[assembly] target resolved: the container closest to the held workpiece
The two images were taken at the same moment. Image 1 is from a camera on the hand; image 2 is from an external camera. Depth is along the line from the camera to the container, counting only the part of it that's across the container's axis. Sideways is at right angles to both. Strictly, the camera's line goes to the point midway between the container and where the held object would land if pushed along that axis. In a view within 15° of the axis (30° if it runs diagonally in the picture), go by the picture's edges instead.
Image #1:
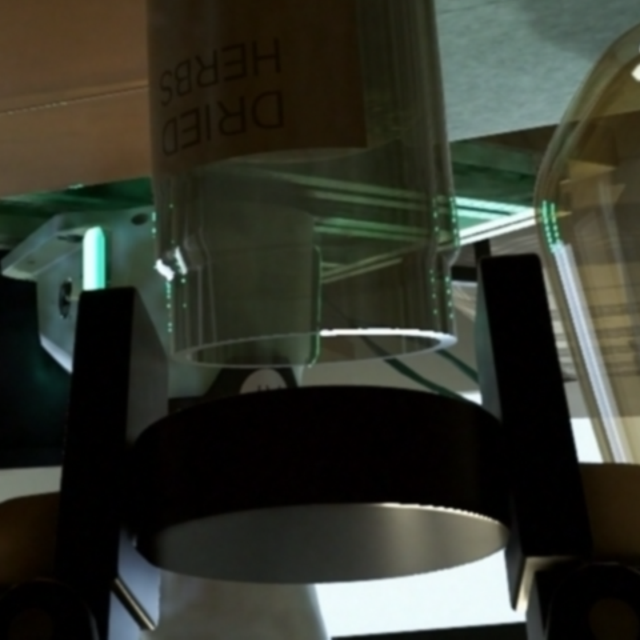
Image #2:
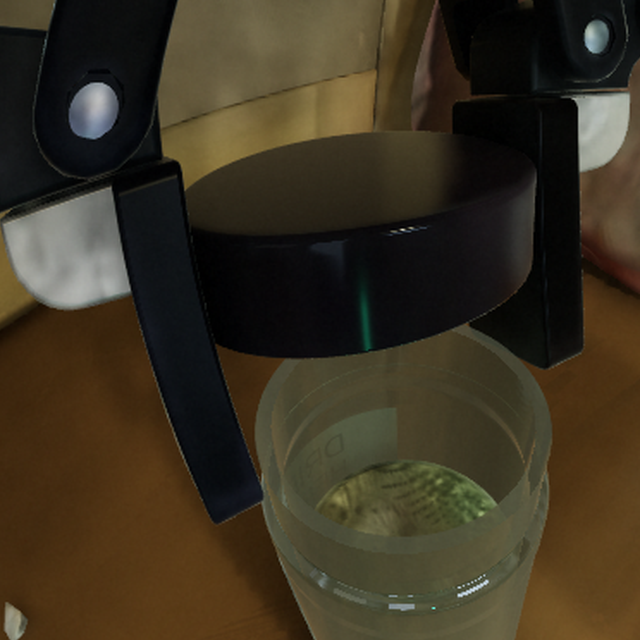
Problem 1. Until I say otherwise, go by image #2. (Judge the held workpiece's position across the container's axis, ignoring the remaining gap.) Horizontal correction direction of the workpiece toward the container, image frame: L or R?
R
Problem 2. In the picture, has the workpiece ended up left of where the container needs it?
Yes
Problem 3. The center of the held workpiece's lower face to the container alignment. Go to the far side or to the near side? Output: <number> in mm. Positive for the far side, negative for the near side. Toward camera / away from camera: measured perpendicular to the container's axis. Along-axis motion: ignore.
-12.9
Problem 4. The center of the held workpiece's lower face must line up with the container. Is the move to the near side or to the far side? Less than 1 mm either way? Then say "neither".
near side
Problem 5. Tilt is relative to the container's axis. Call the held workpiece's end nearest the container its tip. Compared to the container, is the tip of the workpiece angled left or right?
Right.
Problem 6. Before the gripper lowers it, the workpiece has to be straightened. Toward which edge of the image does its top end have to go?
Right
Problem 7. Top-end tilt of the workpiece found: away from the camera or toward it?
The top end is tilted 14° away from the camera.
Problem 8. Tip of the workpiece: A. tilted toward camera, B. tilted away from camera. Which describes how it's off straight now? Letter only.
A
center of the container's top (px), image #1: [313, 350]
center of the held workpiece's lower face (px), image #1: [318, 446]
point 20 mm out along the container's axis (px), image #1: [323, 503]
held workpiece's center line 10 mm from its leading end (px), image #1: [322, 531]
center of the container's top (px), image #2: [403, 415]
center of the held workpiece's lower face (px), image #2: [358, 264]
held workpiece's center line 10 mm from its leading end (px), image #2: [353, 185]
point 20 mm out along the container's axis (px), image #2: [407, 285]
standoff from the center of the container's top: 13.1 mm
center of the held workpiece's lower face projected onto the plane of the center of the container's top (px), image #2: [358, 344]
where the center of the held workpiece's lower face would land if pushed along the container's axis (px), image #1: [310, 337]
